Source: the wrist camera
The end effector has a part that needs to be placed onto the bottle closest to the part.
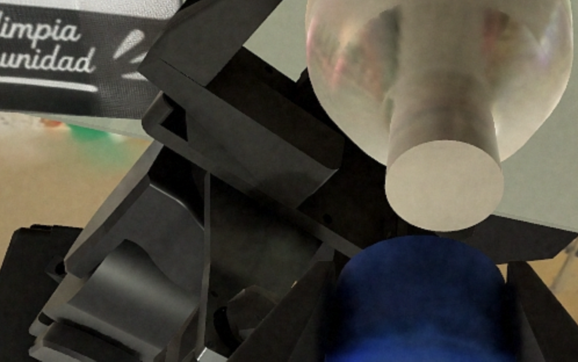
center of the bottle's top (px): [444, 187]
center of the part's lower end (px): [421, 294]
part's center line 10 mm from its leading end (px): [420, 354]
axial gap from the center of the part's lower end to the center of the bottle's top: 24.6 mm
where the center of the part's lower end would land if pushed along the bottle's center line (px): [422, 188]
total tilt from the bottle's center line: 2°
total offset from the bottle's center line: 4.5 mm
